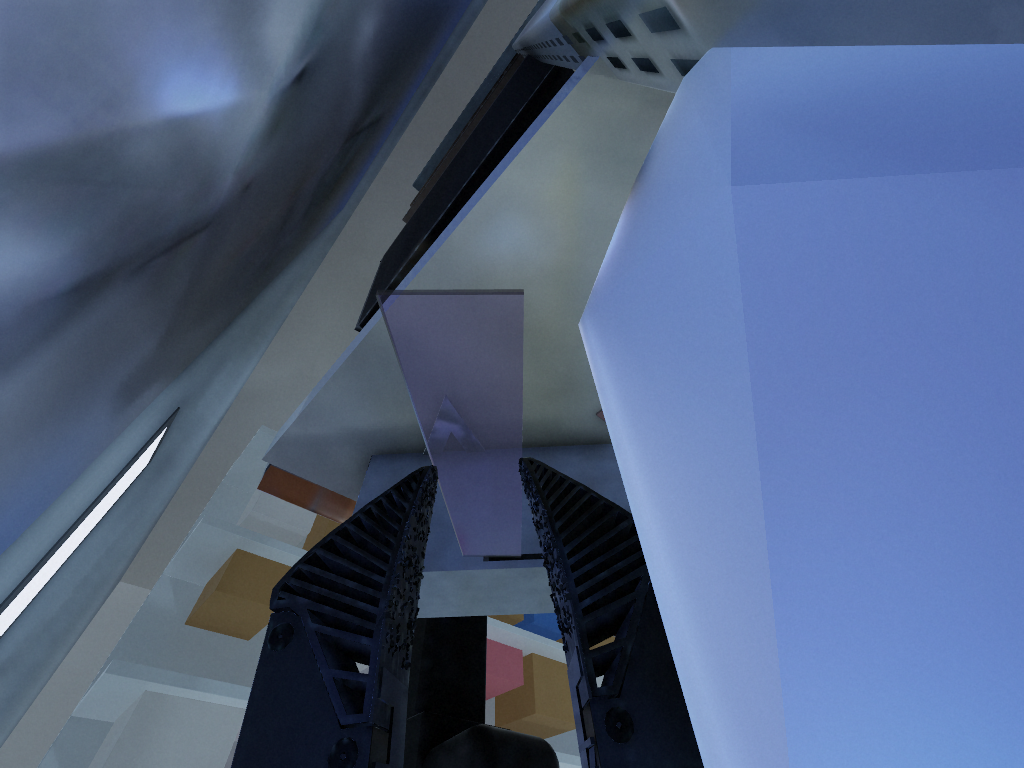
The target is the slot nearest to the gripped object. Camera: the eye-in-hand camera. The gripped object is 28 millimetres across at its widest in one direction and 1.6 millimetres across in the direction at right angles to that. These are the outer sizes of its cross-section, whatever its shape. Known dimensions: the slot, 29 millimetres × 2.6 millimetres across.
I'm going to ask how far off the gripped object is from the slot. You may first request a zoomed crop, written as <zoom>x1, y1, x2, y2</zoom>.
<zoom>340, 400, 560, 620</zoom>
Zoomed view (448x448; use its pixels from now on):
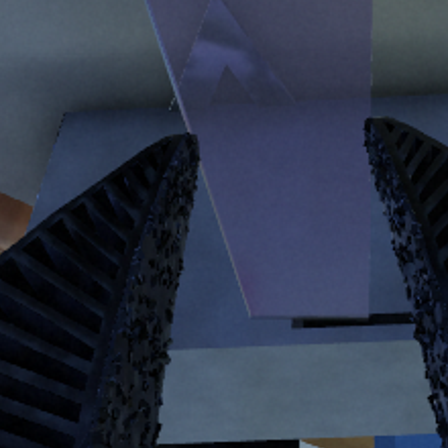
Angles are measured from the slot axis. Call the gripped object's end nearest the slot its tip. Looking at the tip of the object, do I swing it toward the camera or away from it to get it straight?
Toward
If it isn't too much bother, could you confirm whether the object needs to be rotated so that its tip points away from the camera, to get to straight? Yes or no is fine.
No
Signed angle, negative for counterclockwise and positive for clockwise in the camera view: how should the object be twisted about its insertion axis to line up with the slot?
-2°
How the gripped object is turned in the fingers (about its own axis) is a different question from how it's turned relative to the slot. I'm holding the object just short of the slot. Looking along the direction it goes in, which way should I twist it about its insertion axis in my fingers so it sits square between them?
Counterclockwise
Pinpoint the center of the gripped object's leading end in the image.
[309, 316]
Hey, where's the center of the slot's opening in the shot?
[362, 320]
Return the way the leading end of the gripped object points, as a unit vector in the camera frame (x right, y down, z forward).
[0.01, 0.63, 0.78]
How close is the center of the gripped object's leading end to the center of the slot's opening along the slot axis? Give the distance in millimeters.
3.1 mm
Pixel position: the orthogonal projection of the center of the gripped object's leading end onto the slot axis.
[361, 313]
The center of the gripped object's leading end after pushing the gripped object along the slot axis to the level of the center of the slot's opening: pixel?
[310, 323]
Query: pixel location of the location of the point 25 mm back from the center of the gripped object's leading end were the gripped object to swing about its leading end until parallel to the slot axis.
[300, 255]
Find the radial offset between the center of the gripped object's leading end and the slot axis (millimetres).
12.3
